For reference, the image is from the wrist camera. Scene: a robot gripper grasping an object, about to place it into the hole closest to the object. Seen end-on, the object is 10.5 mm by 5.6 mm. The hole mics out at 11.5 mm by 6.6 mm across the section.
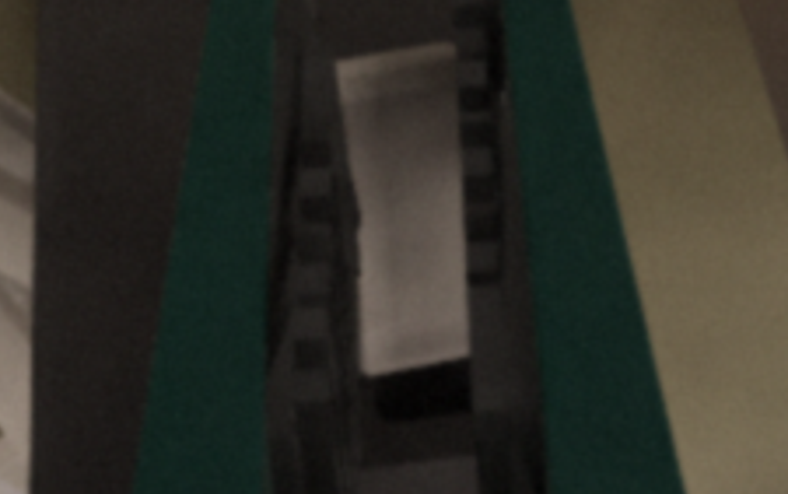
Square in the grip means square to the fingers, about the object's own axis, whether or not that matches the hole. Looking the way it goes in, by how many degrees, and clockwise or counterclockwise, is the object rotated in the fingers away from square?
It's rotated 11.0° counterclockwise away from square.
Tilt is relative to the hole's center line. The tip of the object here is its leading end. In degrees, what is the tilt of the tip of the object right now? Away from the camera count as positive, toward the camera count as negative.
-5.6°
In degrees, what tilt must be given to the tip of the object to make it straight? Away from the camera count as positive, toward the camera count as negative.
+5.6°
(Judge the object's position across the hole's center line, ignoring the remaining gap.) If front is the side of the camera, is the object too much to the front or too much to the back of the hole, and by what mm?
Too much to the back, 3 mm.
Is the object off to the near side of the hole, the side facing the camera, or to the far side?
far
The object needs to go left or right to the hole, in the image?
Right
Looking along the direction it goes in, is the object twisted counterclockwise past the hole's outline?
Yes.
